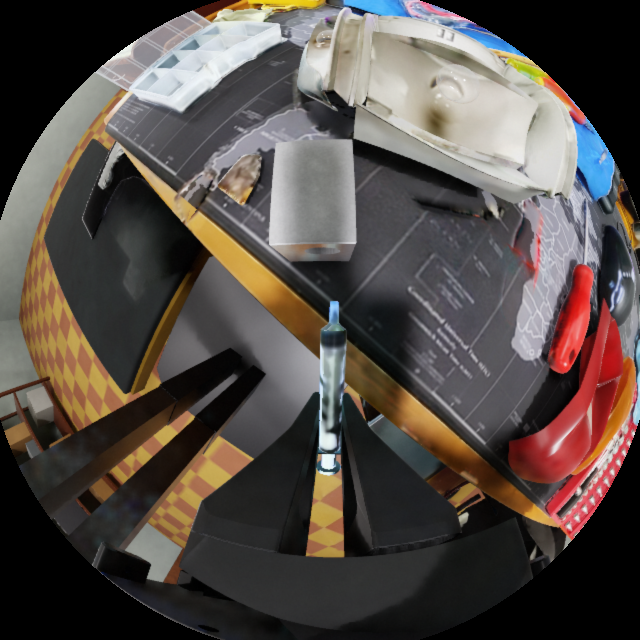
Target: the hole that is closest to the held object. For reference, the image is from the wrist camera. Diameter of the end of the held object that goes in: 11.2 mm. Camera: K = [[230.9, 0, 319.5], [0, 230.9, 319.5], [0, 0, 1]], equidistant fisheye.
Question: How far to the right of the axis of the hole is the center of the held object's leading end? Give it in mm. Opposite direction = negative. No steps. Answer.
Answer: 5.1

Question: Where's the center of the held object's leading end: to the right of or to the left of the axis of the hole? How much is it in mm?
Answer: right, 5.1 mm

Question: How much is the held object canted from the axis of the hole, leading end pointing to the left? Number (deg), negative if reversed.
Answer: -0.7
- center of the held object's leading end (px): [334, 301]
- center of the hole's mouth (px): [322, 251]
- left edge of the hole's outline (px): [304, 251]
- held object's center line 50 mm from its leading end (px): [331, 409]
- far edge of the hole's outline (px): [322, 254]
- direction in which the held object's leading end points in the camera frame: [0.02, -0.99, -0.10]
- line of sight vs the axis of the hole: 78.5 degrees
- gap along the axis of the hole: 21.4 mm
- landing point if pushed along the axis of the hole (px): [334, 251]
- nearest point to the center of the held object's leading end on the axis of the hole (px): [322, 300]
